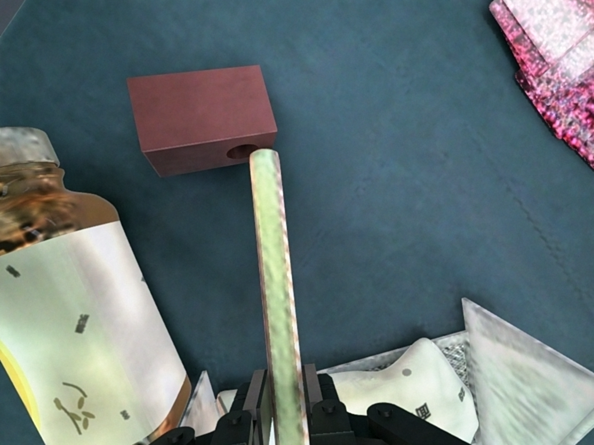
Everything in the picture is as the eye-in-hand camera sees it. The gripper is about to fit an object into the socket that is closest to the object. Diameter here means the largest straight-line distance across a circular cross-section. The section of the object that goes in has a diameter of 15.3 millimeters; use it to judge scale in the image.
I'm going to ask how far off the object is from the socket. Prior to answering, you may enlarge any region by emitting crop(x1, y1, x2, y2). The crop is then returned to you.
crop(180, 100, 350, 270)
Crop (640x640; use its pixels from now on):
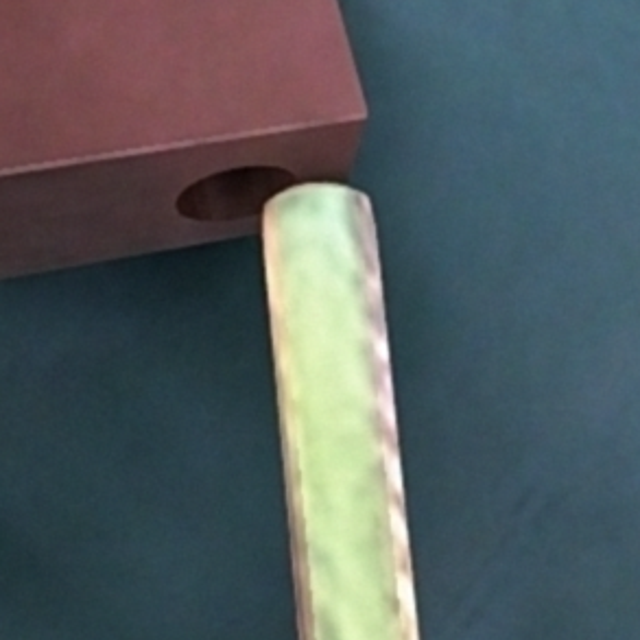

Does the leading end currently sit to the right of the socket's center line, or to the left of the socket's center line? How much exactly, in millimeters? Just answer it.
10.4 mm right

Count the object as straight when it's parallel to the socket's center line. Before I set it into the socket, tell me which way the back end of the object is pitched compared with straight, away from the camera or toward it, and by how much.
Away from the camera by 2°

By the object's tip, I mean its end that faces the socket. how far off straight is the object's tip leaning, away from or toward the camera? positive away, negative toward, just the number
-2°

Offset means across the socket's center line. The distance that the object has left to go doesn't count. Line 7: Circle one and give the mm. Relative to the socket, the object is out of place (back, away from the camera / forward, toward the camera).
Forward, toward the camera, 1.8 mm

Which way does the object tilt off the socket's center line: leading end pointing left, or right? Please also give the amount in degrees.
9 deg right

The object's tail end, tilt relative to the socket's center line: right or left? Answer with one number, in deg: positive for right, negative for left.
-9

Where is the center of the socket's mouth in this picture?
[237, 194]

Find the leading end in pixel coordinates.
[316, 197]

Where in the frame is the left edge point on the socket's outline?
[175, 209]

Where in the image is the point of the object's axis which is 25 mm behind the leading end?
[333, 374]

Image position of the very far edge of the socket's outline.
[245, 217]

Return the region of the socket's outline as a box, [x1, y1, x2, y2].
[175, 165, 298, 221]

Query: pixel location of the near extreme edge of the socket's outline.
[228, 169]

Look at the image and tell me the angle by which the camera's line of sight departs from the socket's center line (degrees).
67

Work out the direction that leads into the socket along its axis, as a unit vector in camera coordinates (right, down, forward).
[-0.26, -0.96, 0.14]

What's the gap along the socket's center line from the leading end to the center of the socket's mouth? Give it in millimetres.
3.8 mm

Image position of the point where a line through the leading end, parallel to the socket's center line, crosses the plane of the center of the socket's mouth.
[309, 172]

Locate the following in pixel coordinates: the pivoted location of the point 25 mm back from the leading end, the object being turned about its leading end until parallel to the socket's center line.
[361, 368]

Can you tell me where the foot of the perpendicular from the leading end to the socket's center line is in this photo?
[243, 219]
